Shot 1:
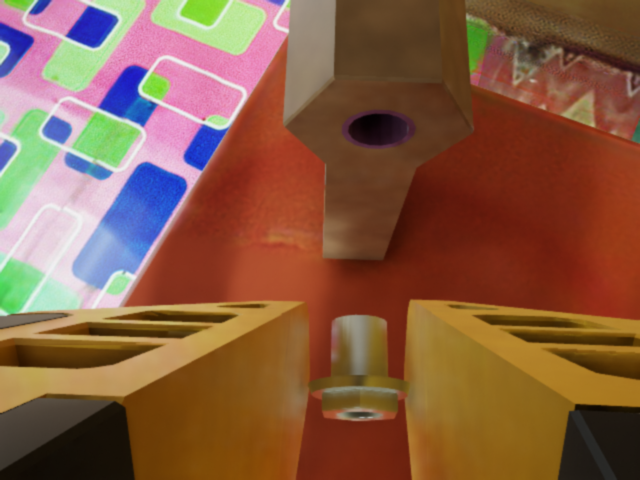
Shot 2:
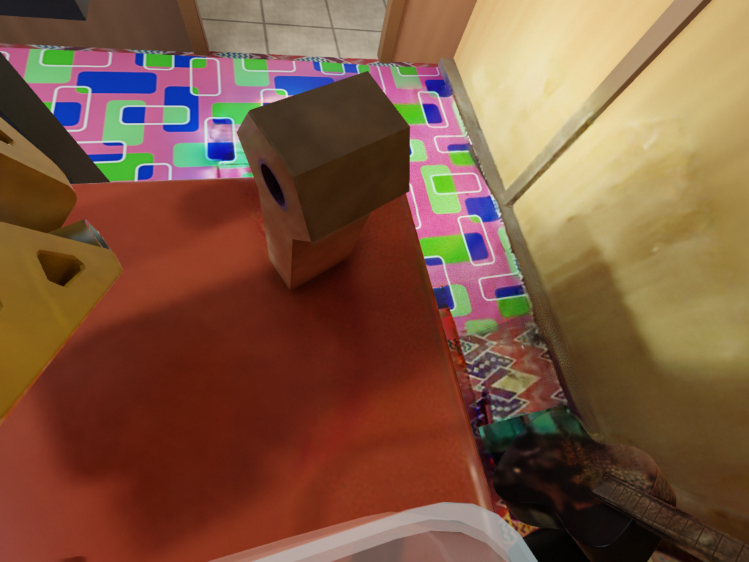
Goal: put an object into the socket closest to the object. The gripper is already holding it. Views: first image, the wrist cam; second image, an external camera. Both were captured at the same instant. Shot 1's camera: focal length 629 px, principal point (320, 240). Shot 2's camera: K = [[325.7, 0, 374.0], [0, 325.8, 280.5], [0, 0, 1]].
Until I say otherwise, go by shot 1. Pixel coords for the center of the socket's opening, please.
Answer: (378, 130)
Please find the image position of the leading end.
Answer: (359, 322)
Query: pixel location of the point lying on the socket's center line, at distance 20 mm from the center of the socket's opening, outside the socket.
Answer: (378, 242)
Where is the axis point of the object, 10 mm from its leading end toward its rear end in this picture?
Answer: (359, 393)
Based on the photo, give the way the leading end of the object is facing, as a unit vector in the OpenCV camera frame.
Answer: [0.02, -0.92, 0.40]
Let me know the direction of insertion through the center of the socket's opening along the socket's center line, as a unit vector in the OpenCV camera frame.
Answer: [0.03, -0.93, 0.37]
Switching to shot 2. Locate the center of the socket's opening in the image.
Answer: (272, 185)
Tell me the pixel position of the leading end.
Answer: (100, 239)
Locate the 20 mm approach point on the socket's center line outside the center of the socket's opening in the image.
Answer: (182, 225)
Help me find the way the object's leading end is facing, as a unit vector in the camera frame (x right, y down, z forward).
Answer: [0.77, -0.49, 0.40]
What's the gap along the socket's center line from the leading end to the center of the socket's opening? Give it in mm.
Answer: 33.0 mm
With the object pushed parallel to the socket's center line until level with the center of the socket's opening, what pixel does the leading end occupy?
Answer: (265, 171)
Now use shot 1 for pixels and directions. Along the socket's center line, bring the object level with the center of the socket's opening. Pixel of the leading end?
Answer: (360, 124)
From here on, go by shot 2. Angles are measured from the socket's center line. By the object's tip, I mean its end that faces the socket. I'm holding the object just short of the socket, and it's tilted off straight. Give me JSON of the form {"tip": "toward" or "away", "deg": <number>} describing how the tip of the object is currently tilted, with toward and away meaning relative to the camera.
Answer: {"tip": "away", "deg": 2.2}
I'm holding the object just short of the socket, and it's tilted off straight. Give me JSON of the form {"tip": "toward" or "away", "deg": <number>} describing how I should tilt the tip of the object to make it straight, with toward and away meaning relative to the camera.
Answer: {"tip": "toward", "deg": 2.2}
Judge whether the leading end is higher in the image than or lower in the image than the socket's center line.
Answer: higher
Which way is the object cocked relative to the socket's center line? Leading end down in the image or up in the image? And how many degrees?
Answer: 0.7 degrees down
